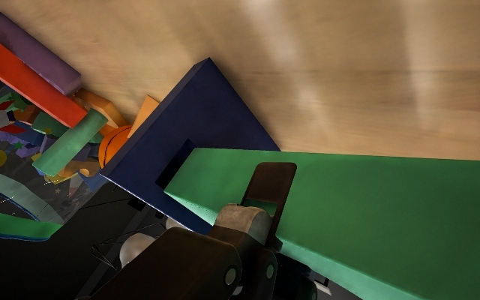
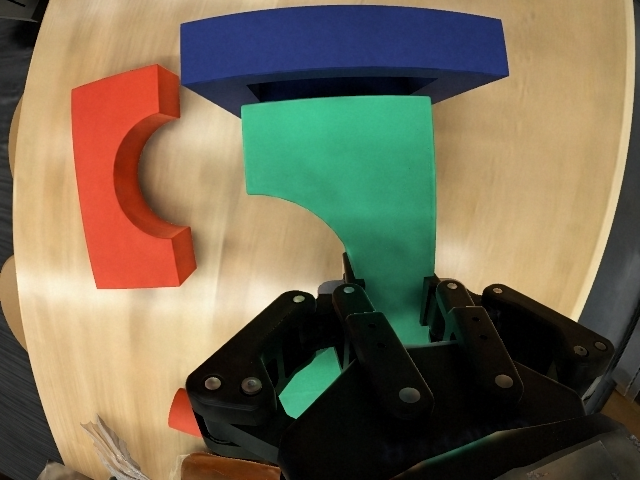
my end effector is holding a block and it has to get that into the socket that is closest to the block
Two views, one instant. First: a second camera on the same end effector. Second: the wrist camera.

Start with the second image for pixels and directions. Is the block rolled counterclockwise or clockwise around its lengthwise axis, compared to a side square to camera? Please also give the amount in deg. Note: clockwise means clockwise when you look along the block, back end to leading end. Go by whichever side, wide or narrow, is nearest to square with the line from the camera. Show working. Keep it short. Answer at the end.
Across its leading end, its midline runs from (248, 110) to (416, 102)
Square to the camera, that would run from (250, 111) to (418, 100)
So it's rolled about 5° clockwise
Final answer: Clockwise, 5°
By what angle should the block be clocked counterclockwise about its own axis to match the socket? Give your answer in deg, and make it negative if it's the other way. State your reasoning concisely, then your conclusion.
Across its leading end, its midline runs from (248, 110) to (416, 102)
Matched to the socket, that would run from (248, 110) to (416, 102)
So it's rolled about 0°
Final answer: 0
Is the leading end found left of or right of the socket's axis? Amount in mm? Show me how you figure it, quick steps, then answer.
Leading end at (334, 103), socket at (340, 87)
Gap along the axis ≈ 7.7 mm
Pushed straight in, it lands at (332, 86)
Its miss has a component of 7.4 px left
Scale that way ≈ 2.26 px/mm
Offset = 7.4 / 2.26 = 3.3 mm
Final answer: Left, 3.3 mm
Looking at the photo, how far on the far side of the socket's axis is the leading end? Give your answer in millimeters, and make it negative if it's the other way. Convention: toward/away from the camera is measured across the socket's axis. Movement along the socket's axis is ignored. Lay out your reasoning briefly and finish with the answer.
The second image: leading end at (334, 103), socket at (340, 87)
The first image: leading end at (212, 195), socket at (206, 187)
Let g be the gap along the axis, d the offset away from the second image's camera, and s the offset to the right in the second image
s ≈ -3.3 mm
In the second image it looks 6.6 mm out along the axis: 0.98 g + 0.21 d = 6.6
In the first image it looks 4.8 mm across the axis (down is positive): -0.97 d - 0.25 s = 4.8
Solving: g = 7.6 mm, d = -4.1 mm
Final answer: -4.1
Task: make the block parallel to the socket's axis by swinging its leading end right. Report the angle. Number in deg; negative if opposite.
0
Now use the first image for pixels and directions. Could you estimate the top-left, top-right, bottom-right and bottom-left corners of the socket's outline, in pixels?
(187, 137), (244, 190), (222, 230), (154, 182)
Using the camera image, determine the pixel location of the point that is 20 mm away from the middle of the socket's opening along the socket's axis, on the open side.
(221, 191)
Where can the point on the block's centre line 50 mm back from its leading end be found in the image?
(257, 208)
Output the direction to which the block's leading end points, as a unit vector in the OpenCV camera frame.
[-0.67, -0.02, 0.74]
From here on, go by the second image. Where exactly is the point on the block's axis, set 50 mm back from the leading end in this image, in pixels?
(341, 215)
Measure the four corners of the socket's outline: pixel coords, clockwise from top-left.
(245, 84), (439, 78), (409, 95), (260, 102)
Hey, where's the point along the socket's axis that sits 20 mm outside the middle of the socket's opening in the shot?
(343, 130)
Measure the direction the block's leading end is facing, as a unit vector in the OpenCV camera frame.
[-0.07, -0.97, -0.24]
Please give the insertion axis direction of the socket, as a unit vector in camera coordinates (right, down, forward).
[-0.07, -0.97, -0.24]
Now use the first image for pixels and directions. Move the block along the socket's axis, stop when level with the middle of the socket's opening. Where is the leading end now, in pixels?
(206, 193)
